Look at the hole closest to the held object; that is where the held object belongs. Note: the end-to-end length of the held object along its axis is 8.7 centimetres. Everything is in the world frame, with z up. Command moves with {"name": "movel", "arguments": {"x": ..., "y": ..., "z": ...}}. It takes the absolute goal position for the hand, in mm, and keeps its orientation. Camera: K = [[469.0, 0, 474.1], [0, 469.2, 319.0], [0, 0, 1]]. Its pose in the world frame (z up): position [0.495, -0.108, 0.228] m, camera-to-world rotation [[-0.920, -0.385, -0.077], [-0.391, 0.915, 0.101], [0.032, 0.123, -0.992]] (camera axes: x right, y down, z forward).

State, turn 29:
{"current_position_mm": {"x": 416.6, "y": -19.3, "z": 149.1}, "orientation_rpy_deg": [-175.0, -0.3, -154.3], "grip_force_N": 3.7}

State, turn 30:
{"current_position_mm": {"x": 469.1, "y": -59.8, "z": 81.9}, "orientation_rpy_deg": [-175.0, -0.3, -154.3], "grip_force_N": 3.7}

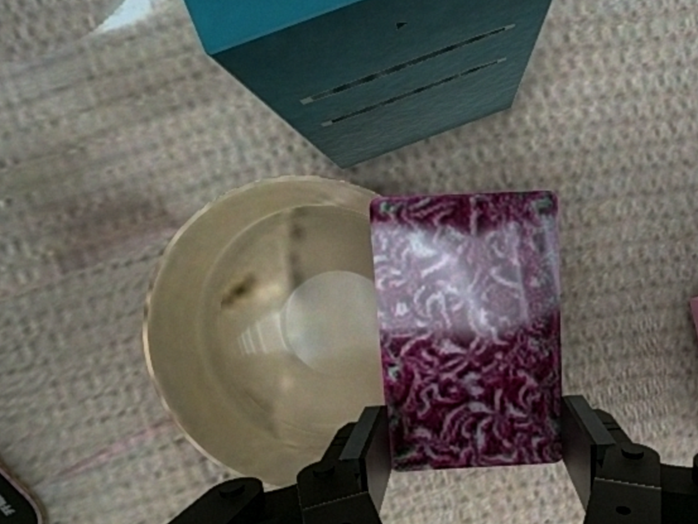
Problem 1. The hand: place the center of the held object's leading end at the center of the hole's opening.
{"name": "movel", "arguments": {"x": 498.1, "y": -87.2, "z": 82.2}}
